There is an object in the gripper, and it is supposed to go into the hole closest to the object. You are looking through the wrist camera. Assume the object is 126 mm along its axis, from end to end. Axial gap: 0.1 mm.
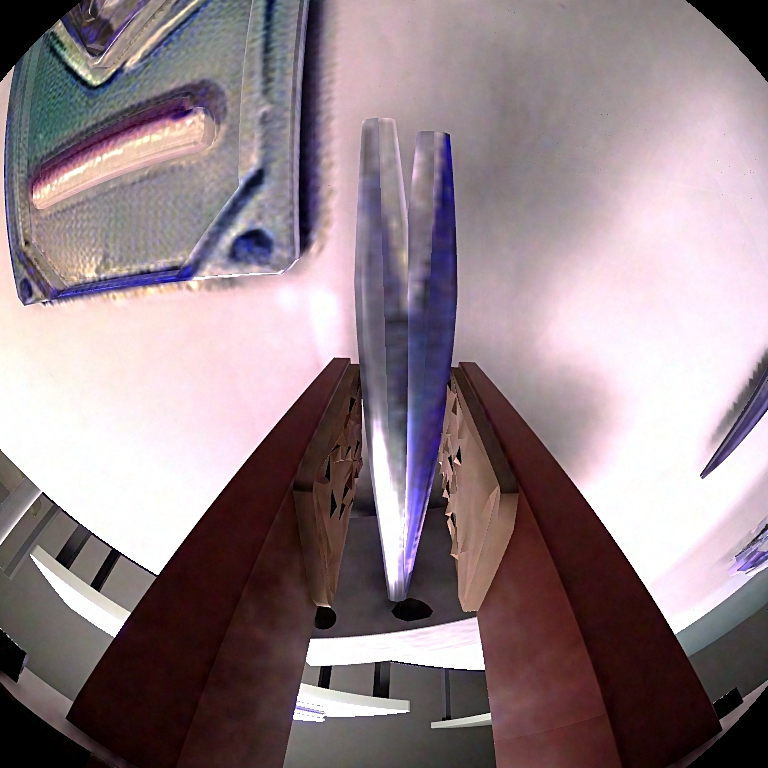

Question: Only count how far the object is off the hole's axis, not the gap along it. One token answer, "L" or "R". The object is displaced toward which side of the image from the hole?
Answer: L
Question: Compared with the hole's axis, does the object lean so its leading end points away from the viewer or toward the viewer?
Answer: Toward
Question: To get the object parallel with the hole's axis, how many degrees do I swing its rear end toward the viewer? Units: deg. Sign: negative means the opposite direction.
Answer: 4
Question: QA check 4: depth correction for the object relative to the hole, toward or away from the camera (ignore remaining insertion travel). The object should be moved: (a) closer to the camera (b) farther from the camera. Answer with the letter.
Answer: a
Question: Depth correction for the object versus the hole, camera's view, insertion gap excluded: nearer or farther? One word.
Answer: nearer
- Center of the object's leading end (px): (397, 598)
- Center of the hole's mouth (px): (411, 609)
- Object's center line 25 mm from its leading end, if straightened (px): (398, 561)
